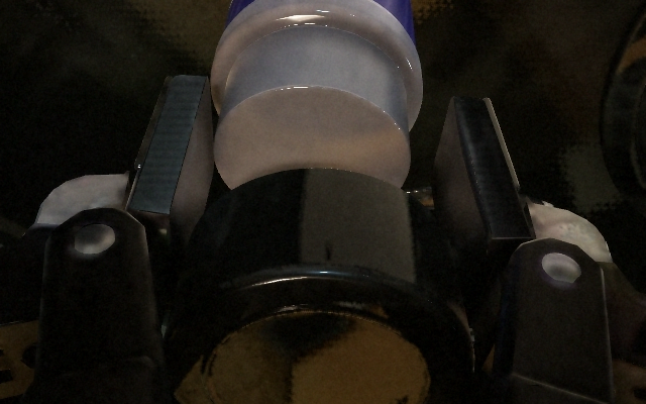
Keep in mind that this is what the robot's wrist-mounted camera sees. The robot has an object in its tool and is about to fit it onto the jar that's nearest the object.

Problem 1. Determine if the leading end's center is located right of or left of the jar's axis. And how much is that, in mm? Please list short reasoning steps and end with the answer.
Leading end at (319, 275), jar at (311, 164)
Gap along the axis ≈ 25.2 mm
Pushed straight on, it lands at (324, 164)
Its miss has a component of 13.3 px right
Scale that way ≈ 5.18 px/mm
Offset = 13.3 / 5.18 = 2.6 mm
=> right, 2.6 mm
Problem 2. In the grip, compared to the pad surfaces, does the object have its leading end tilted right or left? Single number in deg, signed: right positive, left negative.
0
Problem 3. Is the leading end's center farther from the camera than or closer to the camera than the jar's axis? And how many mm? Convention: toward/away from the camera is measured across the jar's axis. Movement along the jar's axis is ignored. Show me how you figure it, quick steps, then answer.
Leading end at (319, 275), jar at (311, 164)
Gap along the axis ≈ 25.2 mm
Pushed straight on, it lands at (324, 164)
Its miss has a component of 0.5 px closer to the camera
Scale that way ≈ 3.54 px/mm
Offset = 0.5 / 3.54 = 0.1 mm
=> closer, 0.1 mm
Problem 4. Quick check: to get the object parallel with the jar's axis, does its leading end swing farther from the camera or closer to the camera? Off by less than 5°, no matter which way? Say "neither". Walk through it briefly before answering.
If it were straight, the object would be seen about 58° from end-on
It's seen about 46° from end-on
Its tail end leans 58 - 46 = 12° closer to the camera, so its leading end points farther from the camera
=> closer
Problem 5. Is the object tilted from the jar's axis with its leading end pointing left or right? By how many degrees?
left, 1°
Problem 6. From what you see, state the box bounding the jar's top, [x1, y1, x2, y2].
[213, 87, 410, 224]
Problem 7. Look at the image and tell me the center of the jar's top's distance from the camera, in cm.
11.5 cm
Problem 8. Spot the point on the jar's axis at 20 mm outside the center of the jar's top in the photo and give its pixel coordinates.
(305, 249)
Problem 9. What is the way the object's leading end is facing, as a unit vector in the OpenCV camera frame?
[0.01, -0.62, 0.78]
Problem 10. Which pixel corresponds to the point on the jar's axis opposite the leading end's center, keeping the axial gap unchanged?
(304, 275)
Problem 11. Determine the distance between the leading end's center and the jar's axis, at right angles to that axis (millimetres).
2.6 mm
